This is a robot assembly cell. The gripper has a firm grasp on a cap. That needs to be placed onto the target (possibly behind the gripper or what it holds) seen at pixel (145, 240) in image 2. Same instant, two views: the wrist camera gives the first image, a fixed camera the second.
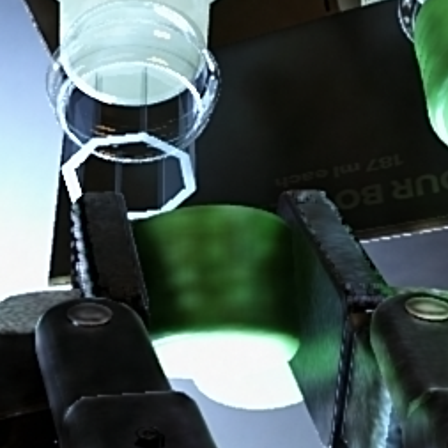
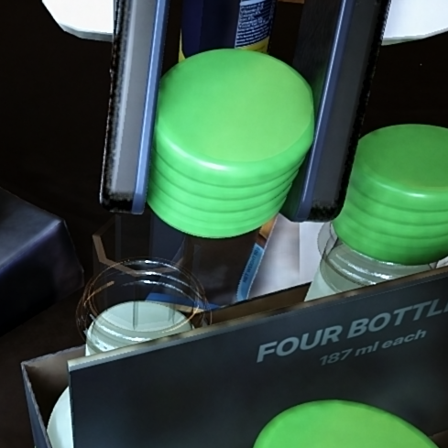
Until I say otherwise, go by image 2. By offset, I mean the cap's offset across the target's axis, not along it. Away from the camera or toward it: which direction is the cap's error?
Away from the camera.

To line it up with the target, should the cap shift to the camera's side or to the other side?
the camera's side

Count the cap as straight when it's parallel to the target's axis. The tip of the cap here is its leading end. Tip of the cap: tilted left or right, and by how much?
Left by 6°

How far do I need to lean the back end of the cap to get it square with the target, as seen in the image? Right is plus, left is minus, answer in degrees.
-6°

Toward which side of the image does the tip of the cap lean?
Left

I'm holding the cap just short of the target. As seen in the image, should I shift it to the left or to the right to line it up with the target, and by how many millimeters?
To the left, 10.6 mm

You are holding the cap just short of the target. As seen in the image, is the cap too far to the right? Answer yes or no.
Yes

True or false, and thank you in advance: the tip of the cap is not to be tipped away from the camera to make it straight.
True

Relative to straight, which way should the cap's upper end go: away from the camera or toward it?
Its upper end should go away from the camera.

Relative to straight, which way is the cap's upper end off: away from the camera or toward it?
Its upper end is off toward the camera.
